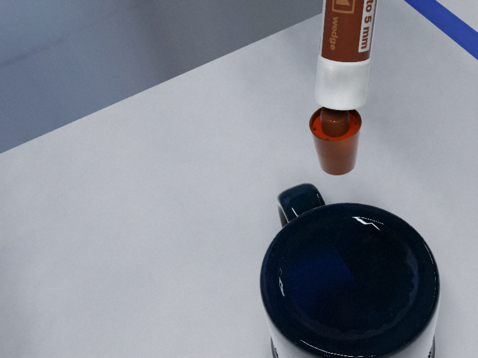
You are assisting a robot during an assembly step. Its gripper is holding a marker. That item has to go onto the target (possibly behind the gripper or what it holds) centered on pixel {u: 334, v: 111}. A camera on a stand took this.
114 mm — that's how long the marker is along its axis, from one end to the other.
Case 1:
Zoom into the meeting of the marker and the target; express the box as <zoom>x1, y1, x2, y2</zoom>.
<zoom>230, 0, 410, 180</zoom>
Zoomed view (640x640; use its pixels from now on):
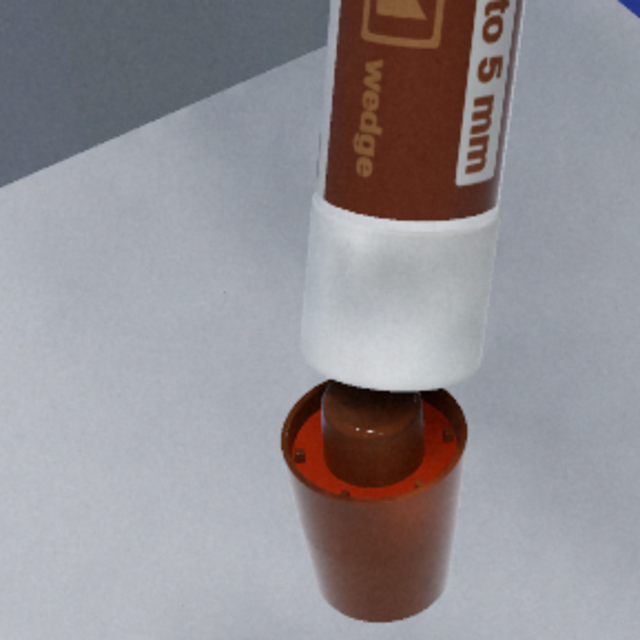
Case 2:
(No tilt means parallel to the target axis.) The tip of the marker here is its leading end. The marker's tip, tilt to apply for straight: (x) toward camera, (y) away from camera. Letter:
y
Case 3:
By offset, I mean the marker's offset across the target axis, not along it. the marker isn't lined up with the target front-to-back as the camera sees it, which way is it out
back, away from the camera
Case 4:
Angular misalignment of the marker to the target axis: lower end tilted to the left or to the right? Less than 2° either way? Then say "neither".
Left
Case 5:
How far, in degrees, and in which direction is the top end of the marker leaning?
9° to the right
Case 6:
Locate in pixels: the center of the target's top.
x=370, y=397
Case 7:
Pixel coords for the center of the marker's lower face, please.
x=389, y=357
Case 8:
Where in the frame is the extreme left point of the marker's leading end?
x=299, y=352
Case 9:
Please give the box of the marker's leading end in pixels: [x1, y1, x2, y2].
[300, 323, 480, 393]
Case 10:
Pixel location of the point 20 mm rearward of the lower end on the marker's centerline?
x=410, y=159
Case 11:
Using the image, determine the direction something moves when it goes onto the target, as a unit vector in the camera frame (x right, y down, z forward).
[0.18, 0.61, 0.77]
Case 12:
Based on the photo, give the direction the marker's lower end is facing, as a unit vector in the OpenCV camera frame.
[-0.01, 0.86, 0.51]
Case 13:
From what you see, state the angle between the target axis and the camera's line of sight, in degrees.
44
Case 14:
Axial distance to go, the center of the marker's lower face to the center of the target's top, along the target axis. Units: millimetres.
4 mm
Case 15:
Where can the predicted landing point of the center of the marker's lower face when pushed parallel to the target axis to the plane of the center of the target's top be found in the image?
x=391, y=384
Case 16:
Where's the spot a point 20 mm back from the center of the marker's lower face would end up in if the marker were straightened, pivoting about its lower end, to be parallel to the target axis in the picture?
x=381, y=201
